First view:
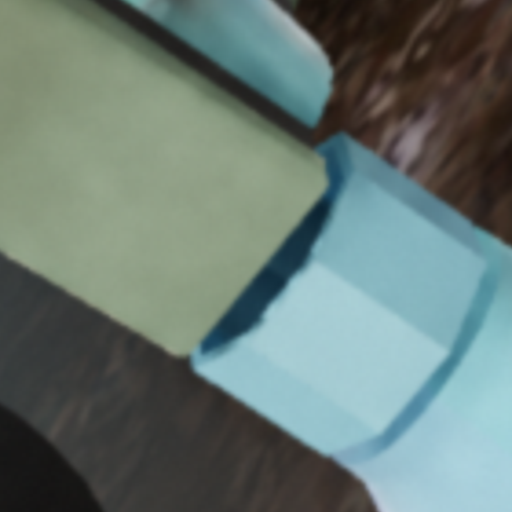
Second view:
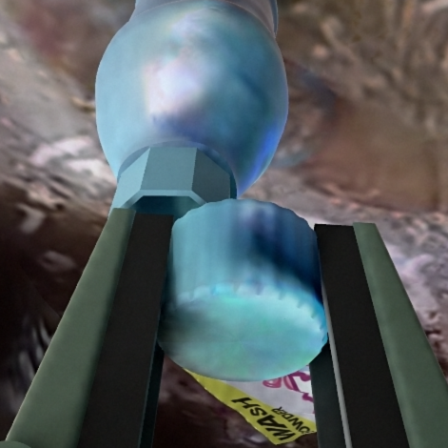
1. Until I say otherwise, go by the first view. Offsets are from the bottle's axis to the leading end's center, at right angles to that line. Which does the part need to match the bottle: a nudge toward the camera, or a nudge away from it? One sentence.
It needs a nudge toward the camera.
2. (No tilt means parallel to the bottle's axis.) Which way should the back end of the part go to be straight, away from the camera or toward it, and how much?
Away from the camera, 3 degrees.
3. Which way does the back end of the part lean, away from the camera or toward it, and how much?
Toward the camera, 3 degrees.
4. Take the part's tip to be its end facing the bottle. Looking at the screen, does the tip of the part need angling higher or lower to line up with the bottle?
Higher
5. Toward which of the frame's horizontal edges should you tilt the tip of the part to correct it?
Toward the top edge
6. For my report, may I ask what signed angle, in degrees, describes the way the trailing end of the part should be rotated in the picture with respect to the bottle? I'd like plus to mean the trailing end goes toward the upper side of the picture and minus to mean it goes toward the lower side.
-9°
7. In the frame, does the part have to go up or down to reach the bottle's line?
It has to go down in the frame.
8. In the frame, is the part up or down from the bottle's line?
It's up from the line in the frame.
